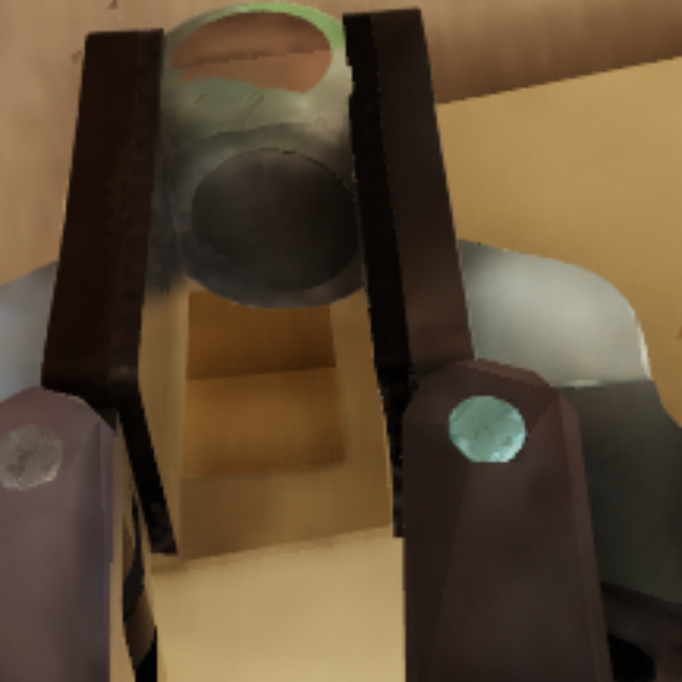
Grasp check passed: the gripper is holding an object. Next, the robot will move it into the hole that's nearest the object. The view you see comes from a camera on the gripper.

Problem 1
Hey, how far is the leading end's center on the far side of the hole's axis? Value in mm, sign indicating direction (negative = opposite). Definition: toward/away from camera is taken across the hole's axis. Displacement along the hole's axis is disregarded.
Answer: -2

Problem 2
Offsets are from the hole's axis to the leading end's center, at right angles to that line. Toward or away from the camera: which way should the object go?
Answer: Away from the camera

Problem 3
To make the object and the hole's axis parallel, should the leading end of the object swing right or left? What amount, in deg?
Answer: 1 degree right

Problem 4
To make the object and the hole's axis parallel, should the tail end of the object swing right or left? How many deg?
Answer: 1 degree left
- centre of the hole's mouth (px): [217, 376]
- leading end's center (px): [289, 238]
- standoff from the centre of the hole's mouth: 14 mm
